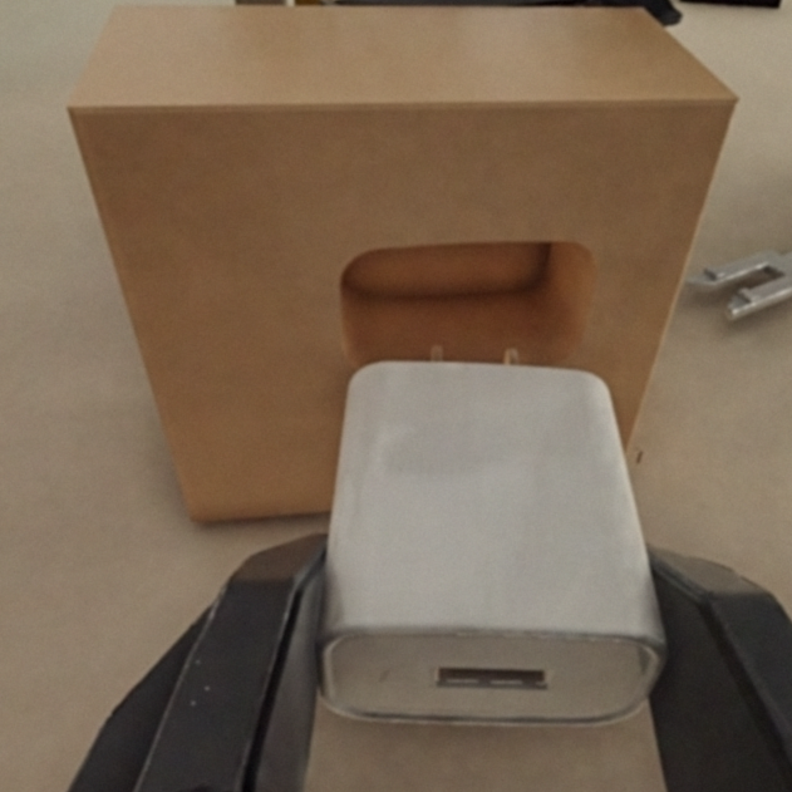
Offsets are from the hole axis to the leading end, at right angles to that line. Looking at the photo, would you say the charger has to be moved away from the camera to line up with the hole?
No
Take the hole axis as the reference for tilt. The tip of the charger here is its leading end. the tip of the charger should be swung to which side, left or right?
left
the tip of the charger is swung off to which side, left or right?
right
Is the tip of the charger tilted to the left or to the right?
The tip is tilted to the right.
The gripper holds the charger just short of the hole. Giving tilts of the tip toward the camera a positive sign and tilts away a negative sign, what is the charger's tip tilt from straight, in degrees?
-2.4°
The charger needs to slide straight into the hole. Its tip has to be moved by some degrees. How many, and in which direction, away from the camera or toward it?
2.4 degrees, toward the camera.
